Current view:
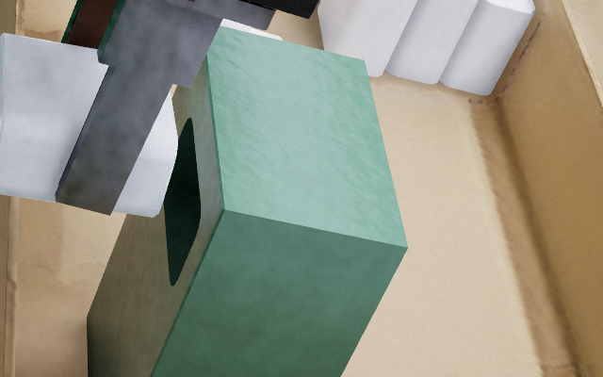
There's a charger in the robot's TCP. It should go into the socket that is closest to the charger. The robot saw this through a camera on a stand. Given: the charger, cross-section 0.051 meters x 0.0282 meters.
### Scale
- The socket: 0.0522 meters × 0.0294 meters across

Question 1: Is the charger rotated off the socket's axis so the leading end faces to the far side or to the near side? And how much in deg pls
Near side, 1°
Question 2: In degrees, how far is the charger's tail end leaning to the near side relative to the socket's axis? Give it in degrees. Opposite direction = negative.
-1
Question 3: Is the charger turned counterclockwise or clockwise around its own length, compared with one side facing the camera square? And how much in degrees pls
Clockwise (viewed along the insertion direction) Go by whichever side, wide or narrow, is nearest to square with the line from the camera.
Clockwise, 32°
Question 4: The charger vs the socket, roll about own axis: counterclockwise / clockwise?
Counterclockwise
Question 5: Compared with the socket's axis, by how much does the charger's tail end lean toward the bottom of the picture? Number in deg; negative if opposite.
+3
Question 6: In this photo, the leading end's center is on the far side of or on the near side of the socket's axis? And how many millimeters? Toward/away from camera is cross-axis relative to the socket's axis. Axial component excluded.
Far side, 4.5 mm
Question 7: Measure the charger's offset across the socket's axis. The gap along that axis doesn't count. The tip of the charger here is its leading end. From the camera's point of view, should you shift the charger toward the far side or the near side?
The near side
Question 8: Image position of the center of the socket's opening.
(181, 200)
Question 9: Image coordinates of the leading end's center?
(160, 138)
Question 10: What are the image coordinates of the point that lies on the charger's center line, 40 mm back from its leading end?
(26, 115)
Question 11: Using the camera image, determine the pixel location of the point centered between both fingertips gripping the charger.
(77, 142)
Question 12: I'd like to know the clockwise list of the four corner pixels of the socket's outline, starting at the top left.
(191, 108), (202, 221), (170, 296), (161, 180)
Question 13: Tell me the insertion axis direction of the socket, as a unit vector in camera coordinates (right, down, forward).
[0.93, 0.20, 0.30]
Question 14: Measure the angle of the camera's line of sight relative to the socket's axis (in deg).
76°
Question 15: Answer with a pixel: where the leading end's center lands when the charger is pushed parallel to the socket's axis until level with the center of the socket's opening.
(189, 144)
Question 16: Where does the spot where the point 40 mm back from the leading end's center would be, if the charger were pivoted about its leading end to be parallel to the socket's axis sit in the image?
(28, 109)
